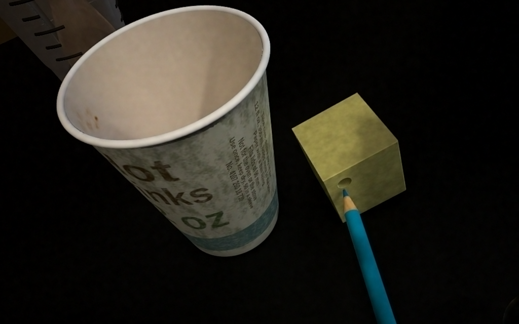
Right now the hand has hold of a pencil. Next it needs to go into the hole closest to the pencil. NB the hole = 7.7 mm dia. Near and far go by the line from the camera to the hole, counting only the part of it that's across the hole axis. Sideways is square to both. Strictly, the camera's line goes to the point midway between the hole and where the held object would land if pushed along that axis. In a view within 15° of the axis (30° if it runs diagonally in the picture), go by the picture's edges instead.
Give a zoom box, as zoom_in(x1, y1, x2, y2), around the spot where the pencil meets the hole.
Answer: zoom_in(290, 150, 390, 250)
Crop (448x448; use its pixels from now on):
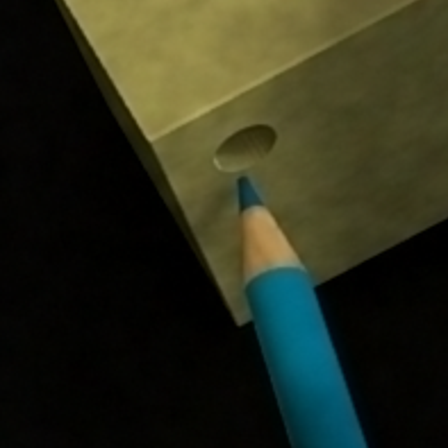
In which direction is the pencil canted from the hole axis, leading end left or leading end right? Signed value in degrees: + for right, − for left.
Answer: +12
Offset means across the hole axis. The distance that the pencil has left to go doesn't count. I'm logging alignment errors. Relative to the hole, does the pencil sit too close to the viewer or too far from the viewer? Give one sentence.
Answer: It sits too far from the viewer.
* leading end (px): [242, 176]
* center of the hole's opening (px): [245, 148]
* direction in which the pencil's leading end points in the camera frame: [-0.11, -0.76, 0.64]
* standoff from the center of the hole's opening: 0.7 mm
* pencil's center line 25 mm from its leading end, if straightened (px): [352, 351]
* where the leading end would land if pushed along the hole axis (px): [239, 172]
